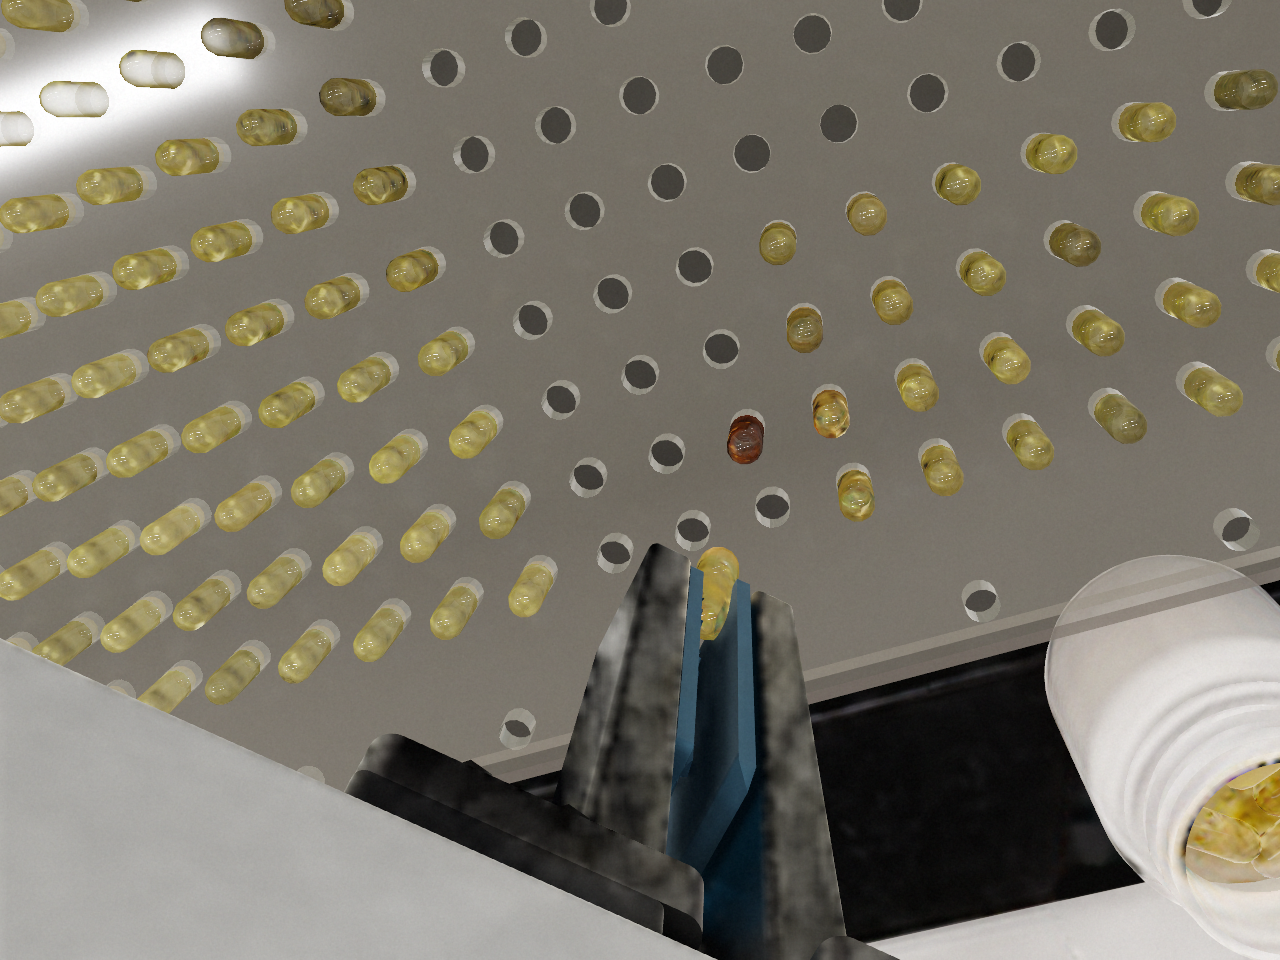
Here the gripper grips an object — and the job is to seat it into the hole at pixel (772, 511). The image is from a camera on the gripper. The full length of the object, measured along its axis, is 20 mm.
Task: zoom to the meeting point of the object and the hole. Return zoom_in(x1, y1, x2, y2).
zoom_in(580, 380, 960, 760)
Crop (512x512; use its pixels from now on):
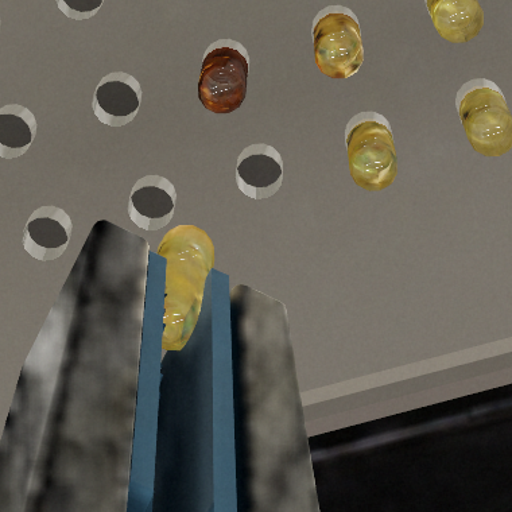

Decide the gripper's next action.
Tilt the object's rear end 12.2 degrees toward the viewer, pivoting on its leading end. Shift the object 7.5 mm to the right and 6.5 mm away from the viewer. Then guide it straight in.
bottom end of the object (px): (189, 238)
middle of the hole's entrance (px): (259, 176)
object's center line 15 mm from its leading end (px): (174, 312)
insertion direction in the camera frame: [0.11, -0.26, 0.96]
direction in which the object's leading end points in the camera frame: [0.15, -0.45, 0.88]
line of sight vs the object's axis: 30.6 degrees
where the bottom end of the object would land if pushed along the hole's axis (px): (208, 124)
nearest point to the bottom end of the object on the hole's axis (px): (252, 302)
